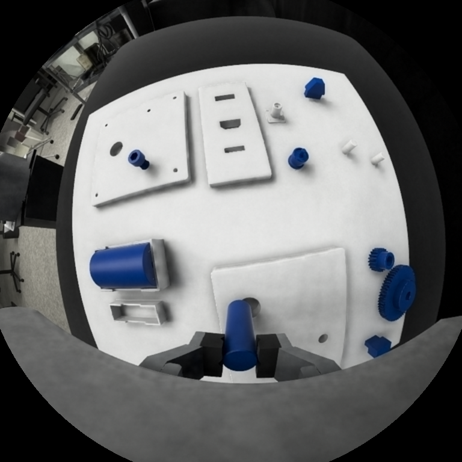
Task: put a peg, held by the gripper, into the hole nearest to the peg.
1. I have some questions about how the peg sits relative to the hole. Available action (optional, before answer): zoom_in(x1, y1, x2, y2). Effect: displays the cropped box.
zoom_in(170, 260, 290, 380)
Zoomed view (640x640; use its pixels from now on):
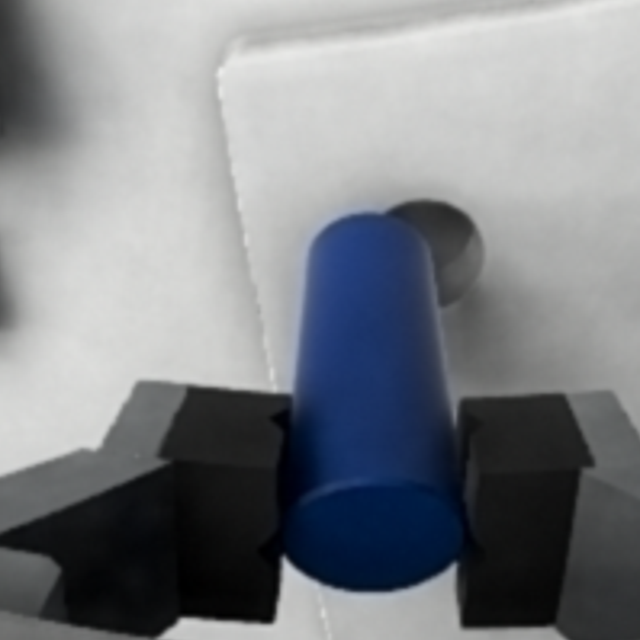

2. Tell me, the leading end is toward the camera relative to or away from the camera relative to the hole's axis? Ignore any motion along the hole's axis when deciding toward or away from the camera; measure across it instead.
toward

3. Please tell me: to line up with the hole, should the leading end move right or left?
right

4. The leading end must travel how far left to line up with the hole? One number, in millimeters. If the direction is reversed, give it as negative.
-7

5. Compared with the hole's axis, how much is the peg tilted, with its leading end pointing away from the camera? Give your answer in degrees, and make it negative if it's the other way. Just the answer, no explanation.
-9

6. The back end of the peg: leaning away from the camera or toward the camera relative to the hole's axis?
away

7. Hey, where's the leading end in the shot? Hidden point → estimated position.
[368, 263]

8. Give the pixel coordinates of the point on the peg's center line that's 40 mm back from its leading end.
[372, 474]

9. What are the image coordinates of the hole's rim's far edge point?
[425, 311]

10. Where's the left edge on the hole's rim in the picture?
[360, 261]

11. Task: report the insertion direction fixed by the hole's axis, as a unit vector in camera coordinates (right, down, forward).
[0.05, 0.06, 1.00]

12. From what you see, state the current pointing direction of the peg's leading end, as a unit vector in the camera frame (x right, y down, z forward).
[0.03, -0.09, 1.00]

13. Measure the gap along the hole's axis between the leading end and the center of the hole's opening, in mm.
6 mm

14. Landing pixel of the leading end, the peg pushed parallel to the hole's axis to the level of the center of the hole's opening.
[369, 247]
